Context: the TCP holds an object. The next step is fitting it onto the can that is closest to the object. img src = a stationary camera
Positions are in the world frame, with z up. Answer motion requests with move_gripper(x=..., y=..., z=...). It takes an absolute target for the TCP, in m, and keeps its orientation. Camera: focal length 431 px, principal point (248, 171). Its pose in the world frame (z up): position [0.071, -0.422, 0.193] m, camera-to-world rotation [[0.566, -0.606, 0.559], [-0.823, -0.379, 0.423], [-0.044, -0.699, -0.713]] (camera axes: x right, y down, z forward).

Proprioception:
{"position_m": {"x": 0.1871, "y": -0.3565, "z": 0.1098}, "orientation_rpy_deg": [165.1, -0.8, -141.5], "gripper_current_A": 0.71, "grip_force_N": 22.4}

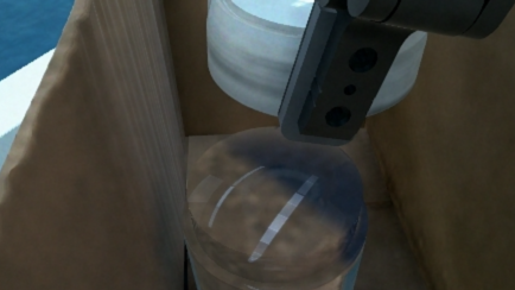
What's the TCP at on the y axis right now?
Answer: -0.3565

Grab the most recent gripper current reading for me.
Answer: 0.71 A
